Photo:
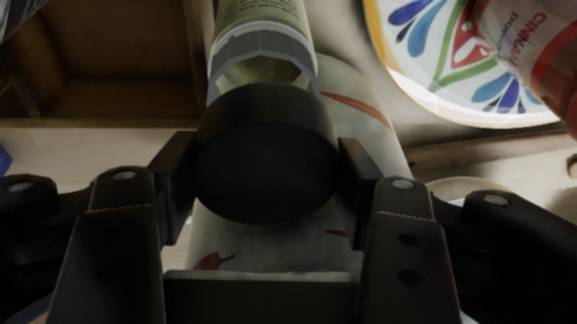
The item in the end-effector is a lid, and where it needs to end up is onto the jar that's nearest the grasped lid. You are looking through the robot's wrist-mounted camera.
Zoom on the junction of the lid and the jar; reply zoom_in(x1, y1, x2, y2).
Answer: zoom_in(150, 10, 370, 230)
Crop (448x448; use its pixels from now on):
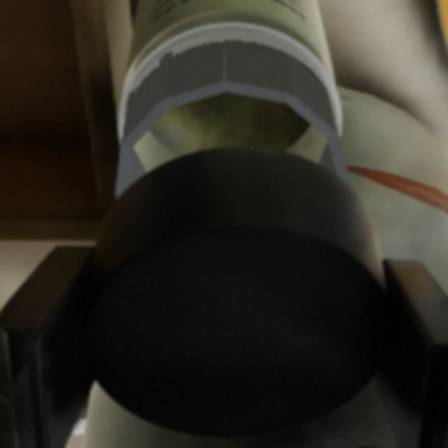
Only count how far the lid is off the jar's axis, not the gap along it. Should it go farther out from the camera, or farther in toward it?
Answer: Farther in toward the camera, 4 mm.
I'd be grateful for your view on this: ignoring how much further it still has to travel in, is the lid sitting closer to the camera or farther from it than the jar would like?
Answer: farther
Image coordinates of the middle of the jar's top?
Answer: (234, 190)
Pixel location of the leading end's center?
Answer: (237, 266)
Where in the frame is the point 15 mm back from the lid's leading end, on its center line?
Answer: (239, 327)
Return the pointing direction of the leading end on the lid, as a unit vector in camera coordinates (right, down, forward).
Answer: [-0.06, -0.70, 0.71]
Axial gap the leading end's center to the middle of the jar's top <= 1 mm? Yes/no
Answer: no
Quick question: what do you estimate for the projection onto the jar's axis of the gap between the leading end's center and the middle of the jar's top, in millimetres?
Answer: 17
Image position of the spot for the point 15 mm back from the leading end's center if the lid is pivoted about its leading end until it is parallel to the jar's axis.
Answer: (239, 327)
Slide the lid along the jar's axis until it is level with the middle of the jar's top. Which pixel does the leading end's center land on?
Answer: (235, 208)
